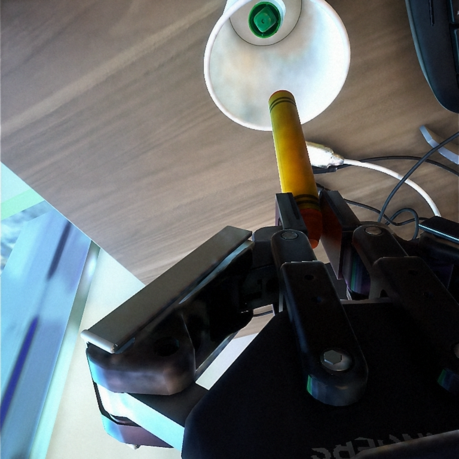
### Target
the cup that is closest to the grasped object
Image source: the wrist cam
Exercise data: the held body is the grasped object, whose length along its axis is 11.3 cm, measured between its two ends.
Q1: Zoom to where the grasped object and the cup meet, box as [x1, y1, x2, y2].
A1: [140, 0, 360, 220]
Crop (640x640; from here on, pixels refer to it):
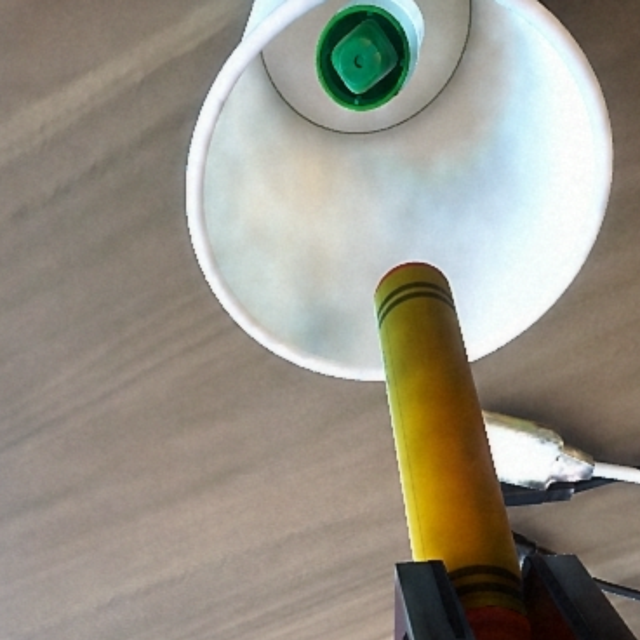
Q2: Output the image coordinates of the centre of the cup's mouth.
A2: (396, 201)
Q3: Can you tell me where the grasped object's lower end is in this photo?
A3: (411, 296)
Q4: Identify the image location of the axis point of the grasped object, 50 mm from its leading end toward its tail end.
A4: (441, 440)
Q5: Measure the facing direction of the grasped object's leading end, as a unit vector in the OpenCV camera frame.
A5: [-0.01, -0.73, 0.68]
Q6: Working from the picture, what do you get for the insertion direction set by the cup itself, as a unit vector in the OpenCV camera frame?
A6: [-0.02, -0.74, 0.67]
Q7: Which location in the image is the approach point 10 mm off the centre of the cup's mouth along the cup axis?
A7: (400, 224)
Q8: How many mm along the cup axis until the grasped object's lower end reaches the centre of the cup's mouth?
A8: 18.0 mm
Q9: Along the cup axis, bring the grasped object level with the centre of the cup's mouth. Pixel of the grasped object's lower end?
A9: (403, 252)
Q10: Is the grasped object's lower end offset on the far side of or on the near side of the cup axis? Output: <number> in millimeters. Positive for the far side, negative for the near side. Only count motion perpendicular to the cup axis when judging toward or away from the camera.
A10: 11.7
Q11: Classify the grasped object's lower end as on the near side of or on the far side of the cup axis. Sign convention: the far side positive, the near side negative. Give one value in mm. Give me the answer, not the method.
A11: 11.7
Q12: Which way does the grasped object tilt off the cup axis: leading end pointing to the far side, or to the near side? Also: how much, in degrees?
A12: far side, 1°
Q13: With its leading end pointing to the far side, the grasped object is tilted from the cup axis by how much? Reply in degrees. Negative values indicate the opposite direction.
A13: 1
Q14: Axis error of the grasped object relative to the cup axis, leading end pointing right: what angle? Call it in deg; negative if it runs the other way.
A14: 0
